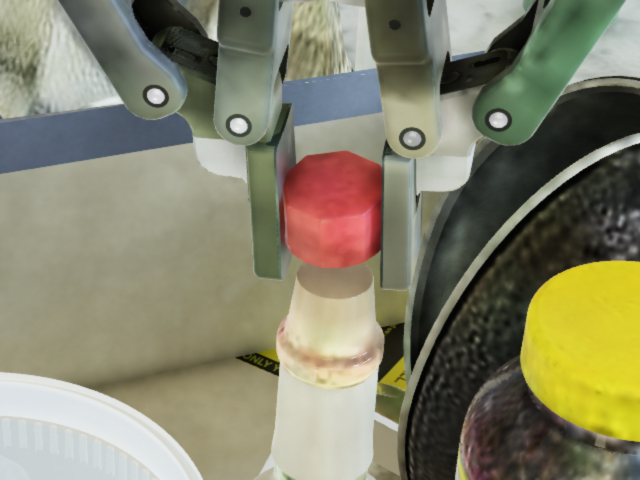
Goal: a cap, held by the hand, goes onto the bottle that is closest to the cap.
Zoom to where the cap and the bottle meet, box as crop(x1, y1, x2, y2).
crop(230, 150, 460, 380)
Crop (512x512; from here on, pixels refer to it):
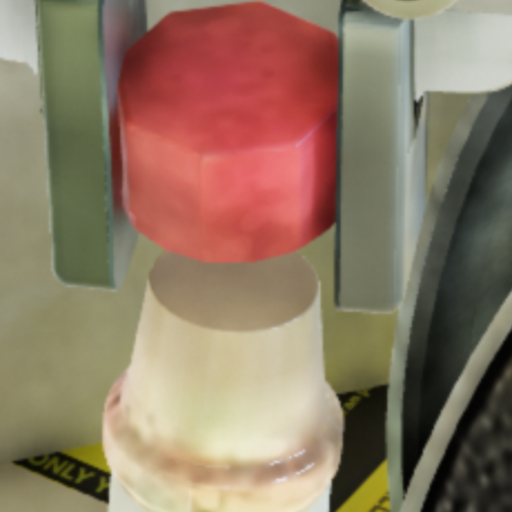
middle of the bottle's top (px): [234, 280]
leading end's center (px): [235, 183]
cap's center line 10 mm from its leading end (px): [233, 109]
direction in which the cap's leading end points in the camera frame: [0.03, 0.75, 0.66]
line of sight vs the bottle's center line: 54°
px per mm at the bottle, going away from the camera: 5.5
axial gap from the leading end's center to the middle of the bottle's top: 14.1 mm
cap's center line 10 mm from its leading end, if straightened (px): [240, 103]
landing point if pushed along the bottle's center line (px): [227, 293]

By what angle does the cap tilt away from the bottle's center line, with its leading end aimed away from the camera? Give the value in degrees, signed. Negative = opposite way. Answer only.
7

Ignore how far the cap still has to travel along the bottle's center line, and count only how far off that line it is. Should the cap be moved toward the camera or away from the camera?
away from the camera
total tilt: 8°
